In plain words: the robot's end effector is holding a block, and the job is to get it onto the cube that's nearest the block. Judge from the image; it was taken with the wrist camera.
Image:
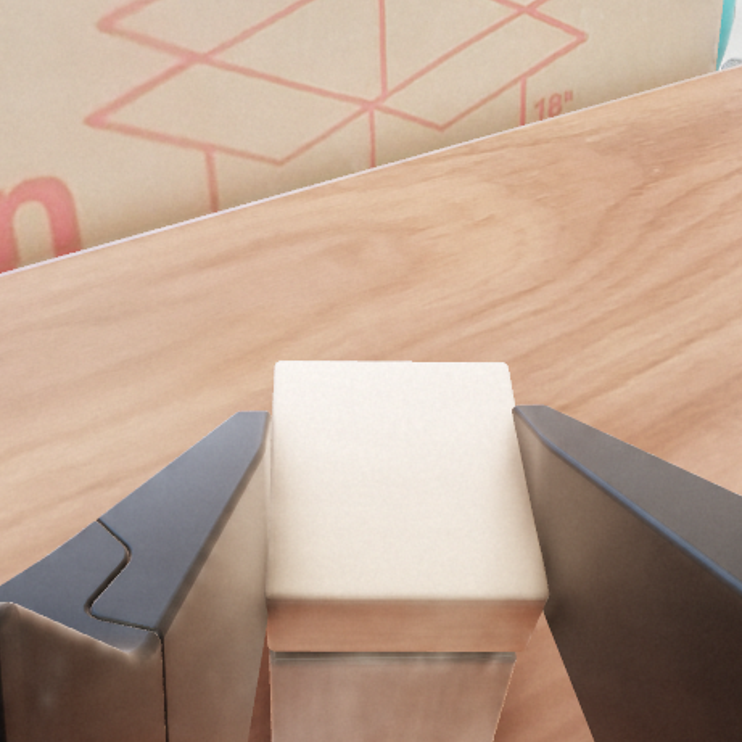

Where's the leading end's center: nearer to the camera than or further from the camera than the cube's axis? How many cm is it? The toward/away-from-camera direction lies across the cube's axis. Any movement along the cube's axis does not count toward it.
0.0 cm
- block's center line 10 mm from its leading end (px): [395, 489]
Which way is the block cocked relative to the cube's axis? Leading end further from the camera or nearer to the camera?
further
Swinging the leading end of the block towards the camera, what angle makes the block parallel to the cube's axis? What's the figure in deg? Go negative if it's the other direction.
8
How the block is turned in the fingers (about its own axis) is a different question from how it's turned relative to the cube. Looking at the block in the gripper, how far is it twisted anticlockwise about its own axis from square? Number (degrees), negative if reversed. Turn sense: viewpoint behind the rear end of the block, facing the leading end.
-2
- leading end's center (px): [390, 529]
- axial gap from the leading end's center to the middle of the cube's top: 0.4 cm
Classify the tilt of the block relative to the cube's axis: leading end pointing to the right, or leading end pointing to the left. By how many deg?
1 deg right
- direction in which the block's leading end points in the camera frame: [0.00, 0.74, 0.67]
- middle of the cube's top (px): [384, 543]
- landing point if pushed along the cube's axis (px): [387, 547]
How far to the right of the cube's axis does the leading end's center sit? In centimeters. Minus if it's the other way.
0.0
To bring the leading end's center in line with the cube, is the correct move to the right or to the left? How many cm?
0.0 cm
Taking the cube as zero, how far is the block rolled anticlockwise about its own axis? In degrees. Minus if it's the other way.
-1
